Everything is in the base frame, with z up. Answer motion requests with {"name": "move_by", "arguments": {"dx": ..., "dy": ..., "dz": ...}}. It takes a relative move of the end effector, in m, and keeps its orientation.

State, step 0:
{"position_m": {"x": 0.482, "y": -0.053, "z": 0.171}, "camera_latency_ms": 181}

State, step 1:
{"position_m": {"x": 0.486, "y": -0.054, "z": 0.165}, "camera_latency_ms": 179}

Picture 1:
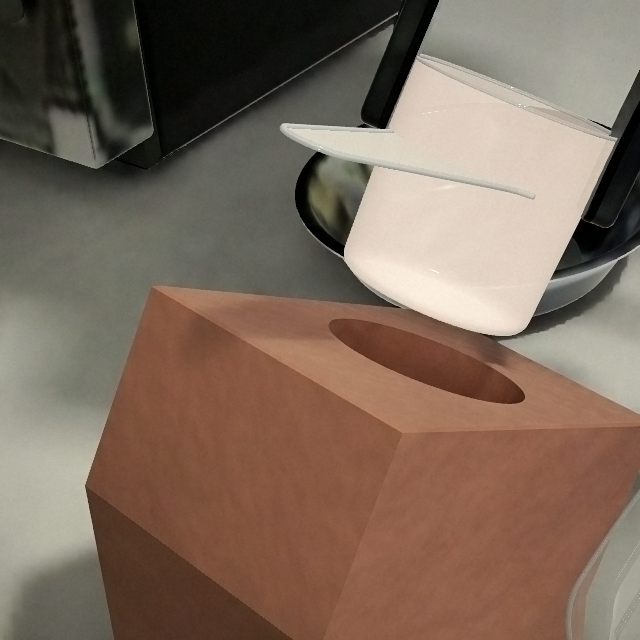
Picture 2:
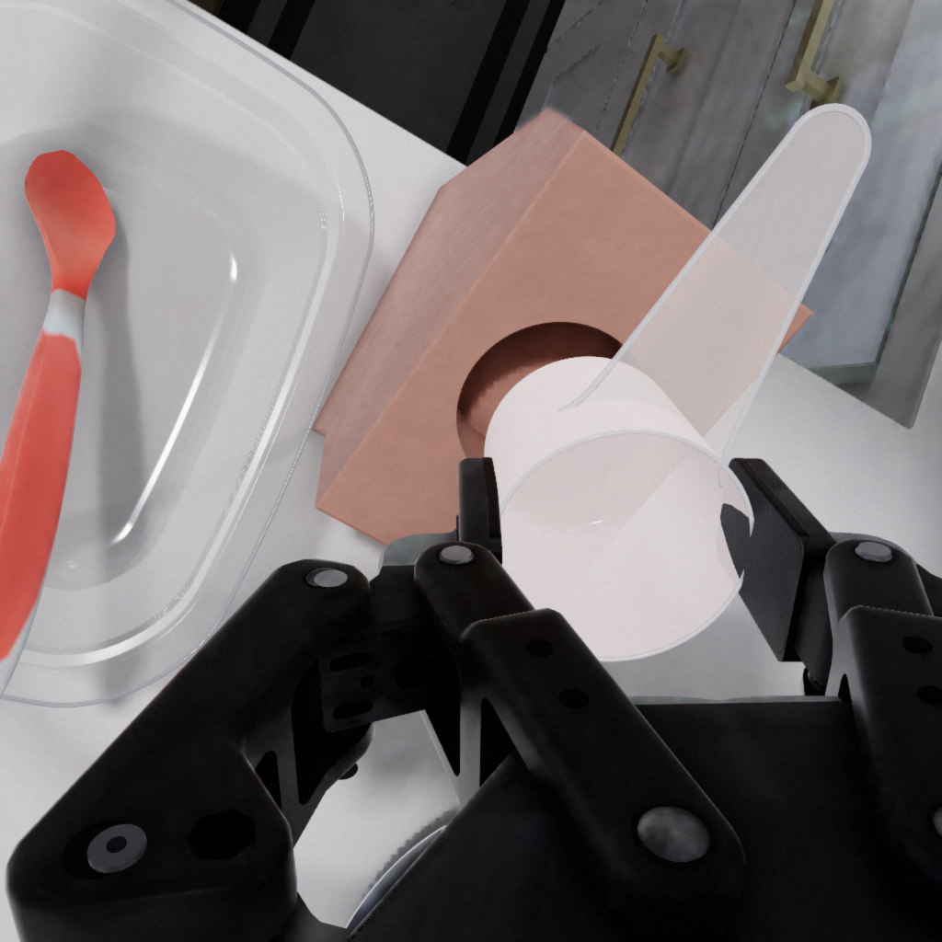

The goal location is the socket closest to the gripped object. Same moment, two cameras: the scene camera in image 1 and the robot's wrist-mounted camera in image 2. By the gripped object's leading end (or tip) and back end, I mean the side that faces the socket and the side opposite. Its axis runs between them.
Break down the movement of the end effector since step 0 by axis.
{"x": 0.004, "y": -0.001, "z": -0.006}
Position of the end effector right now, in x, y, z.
{"x": 0.486, "y": -0.054, "z": 0.165}
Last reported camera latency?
179 ms
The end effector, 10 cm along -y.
{"name": "move_by", "arguments": {"dx": 0.000, "dy": -0.100, "dz": 0.000}}
